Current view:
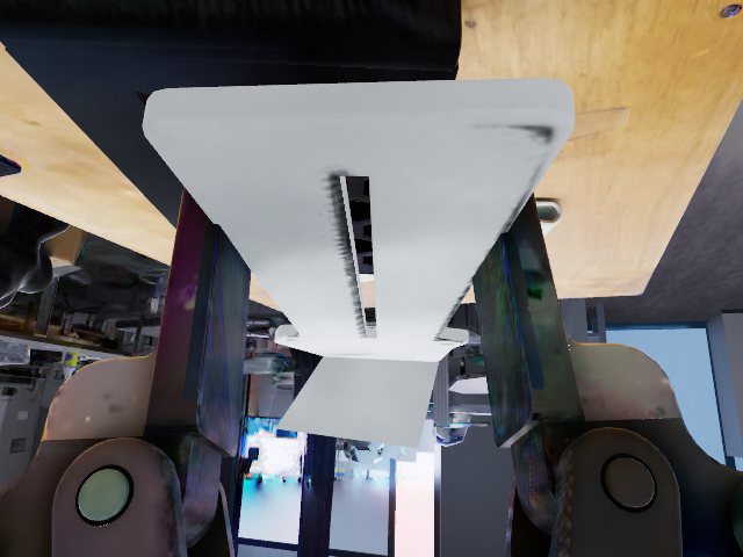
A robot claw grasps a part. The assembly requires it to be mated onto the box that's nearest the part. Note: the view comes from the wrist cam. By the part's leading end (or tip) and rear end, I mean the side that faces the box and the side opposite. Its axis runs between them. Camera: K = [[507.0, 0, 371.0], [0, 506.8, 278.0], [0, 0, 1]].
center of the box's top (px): (284, 208)
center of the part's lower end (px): (379, 300)
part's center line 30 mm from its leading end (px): (376, 424)
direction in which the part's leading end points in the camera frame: [0.03, -0.96, 0.28]
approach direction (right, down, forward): [0.04, -0.96, 0.28]
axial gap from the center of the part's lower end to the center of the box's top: 29.6 mm
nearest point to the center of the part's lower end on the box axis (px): (275, 307)
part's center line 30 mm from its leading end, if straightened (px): (375, 424)
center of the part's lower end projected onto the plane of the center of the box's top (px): (383, 193)
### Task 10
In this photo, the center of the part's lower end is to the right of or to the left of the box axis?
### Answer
right
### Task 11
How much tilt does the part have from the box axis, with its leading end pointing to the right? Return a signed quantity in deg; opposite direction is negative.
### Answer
-0.4
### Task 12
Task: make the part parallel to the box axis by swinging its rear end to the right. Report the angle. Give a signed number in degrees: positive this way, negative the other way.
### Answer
-0.4
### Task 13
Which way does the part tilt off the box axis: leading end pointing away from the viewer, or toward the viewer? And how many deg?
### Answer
away, 0.3°
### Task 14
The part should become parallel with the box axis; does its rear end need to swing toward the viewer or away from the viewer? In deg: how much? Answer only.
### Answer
away, 0.3°
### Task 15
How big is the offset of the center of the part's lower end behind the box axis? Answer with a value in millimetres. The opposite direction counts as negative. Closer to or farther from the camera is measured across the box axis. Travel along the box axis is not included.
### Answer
-14.9
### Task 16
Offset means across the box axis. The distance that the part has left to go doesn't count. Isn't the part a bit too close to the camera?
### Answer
Yes
